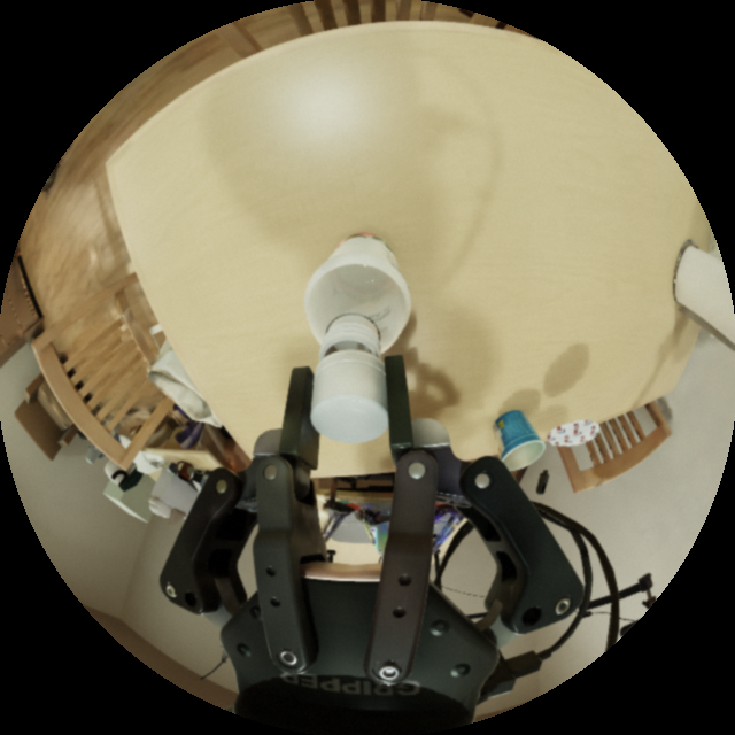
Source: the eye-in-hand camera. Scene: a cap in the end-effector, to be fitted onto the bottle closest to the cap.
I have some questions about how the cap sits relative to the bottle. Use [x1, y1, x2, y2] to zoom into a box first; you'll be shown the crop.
[270, 310, 430, 470]
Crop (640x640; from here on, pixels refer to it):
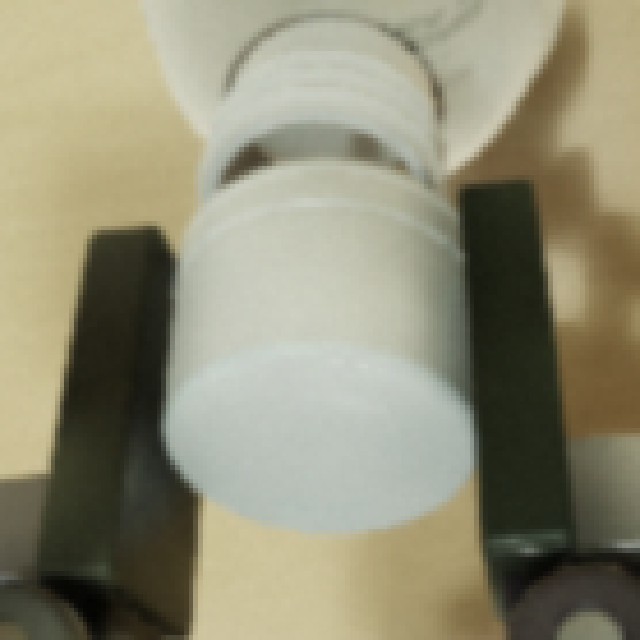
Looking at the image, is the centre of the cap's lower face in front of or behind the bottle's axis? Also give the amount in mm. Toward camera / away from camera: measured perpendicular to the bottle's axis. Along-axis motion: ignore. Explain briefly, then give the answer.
Leading end at (332, 277), bottle at (318, 212)
Gap along the axis ≈ 2.1 mm
Pushed straight on, it lands at (333, 265)
Its miss has a component of 50.9 px away from the viewer
Scale that way ≈ 7.55 px/mm
Offset = 50.9 / 7.55 = 6.7 mm
=> behind, 6.7 mm
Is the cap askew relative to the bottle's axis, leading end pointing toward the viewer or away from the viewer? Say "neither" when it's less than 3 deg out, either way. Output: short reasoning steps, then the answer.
If it were straight, the cap would be seen about 39° from end-on
It's seen about 45° from end-on
Its tail end leans 45 - 39 = 6° away from the viewer, so its leading end points toward the viewer
=> toward
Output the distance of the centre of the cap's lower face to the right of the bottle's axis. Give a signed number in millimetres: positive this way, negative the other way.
+2.2
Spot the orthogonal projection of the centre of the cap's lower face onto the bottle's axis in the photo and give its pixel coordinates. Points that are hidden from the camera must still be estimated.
(317, 224)
